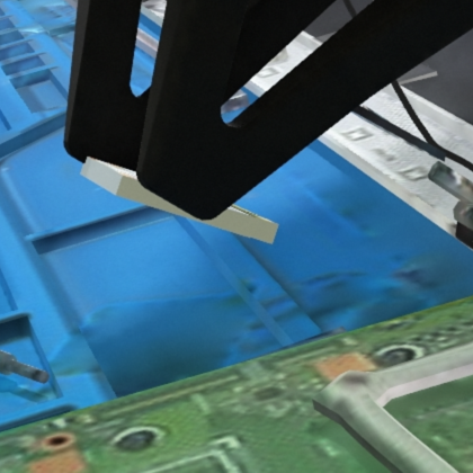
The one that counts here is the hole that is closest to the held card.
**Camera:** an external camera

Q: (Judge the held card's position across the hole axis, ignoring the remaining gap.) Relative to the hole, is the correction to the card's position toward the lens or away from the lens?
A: Away from the lens
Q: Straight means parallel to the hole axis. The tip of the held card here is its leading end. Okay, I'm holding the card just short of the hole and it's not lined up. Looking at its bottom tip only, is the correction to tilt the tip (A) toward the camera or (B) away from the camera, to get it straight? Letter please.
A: B
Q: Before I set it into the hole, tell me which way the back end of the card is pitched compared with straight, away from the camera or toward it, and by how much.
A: Away from the camera by 17.3°
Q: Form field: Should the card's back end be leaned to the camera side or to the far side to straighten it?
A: The back end should be leaned 17.3° to the camera side.
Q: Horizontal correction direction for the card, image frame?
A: left
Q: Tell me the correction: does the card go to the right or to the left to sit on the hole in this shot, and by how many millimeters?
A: To the left, 4.6 millimeters
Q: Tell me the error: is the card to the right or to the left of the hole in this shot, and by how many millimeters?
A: To the right, 4.6 millimeters
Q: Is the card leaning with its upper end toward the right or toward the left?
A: Its upper end is leaning toward the right.
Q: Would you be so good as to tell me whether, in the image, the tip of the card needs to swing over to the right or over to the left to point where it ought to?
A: It needs to swing 31.6° over to the right.
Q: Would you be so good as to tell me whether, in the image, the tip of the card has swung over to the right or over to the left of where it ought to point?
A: It has swung 31.6° over to the left.
